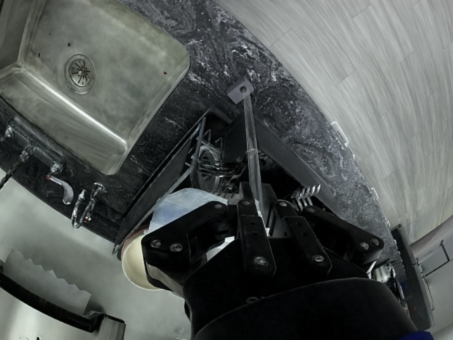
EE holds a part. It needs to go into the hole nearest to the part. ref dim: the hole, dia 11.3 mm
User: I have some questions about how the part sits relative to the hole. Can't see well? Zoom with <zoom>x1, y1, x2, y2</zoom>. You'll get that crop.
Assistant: <zoom>210, 40, 310, 140</zoom>
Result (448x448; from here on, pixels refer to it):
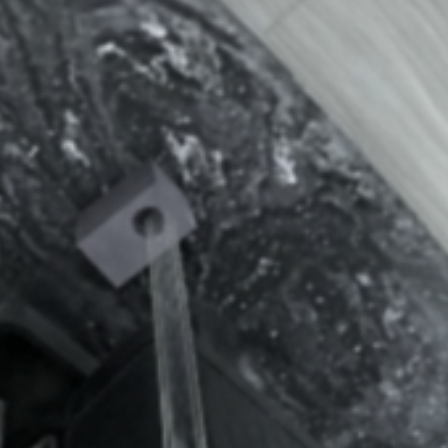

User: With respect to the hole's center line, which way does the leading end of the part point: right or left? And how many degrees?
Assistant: 2° right

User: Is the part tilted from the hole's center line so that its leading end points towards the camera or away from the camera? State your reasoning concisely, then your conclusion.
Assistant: If it were straight, the part would be seen about 20° from end-on
It's seen about 26° from end-on
Its tail end leans 26 - 20 = 6° away from the camera, so its leading end points towards the camera
Final answer: Towards
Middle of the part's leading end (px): [160, 222]
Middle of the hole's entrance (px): [148, 222]
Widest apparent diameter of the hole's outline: 33 px
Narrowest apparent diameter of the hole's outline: 30 px
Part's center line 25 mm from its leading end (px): [164, 256]
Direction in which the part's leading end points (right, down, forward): [0.03, -0.75, 0.66]

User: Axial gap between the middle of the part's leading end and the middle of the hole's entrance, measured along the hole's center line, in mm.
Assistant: Can't tell exactly at this size: probably 0 to 12 mm. A closer look would help.
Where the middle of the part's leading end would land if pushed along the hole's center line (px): [160, 220]
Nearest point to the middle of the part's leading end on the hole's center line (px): [149, 224]
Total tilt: 7°
